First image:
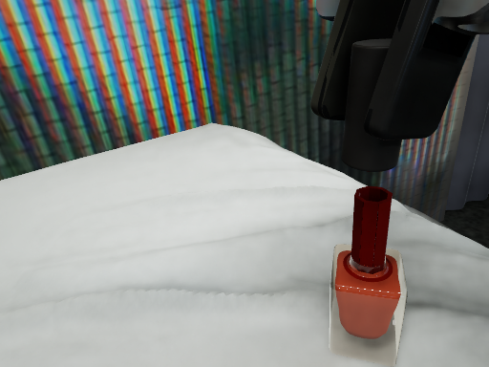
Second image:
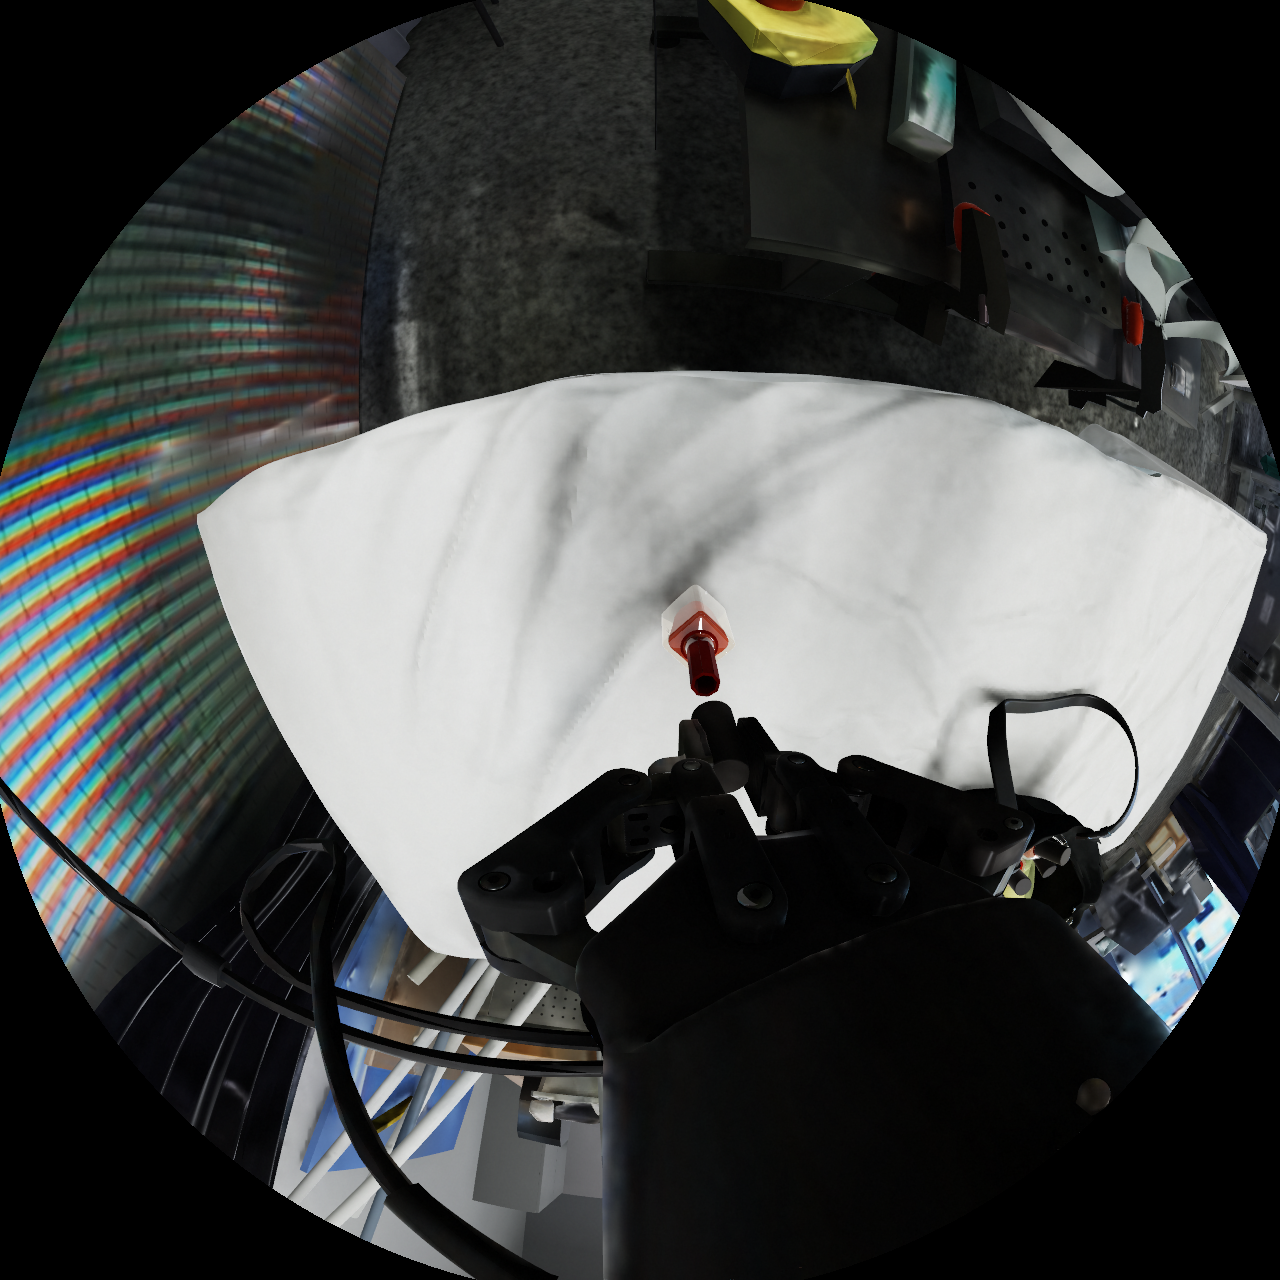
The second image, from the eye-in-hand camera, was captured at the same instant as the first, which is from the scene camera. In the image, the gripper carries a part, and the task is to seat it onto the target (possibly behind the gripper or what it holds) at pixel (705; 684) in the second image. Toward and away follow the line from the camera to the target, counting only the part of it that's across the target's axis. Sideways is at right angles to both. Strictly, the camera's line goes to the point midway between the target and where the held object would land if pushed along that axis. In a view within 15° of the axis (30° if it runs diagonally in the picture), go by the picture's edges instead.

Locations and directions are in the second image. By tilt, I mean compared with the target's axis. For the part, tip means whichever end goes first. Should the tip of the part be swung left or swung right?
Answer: It should be swung right.
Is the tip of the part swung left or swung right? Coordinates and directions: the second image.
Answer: It's swung left.
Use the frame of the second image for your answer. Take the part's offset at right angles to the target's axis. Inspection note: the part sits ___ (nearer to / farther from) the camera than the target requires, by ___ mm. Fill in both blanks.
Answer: Farther from, 5.4 mm
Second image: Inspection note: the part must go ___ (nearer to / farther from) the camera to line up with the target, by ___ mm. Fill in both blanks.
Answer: Nearer to, 5.4 mm
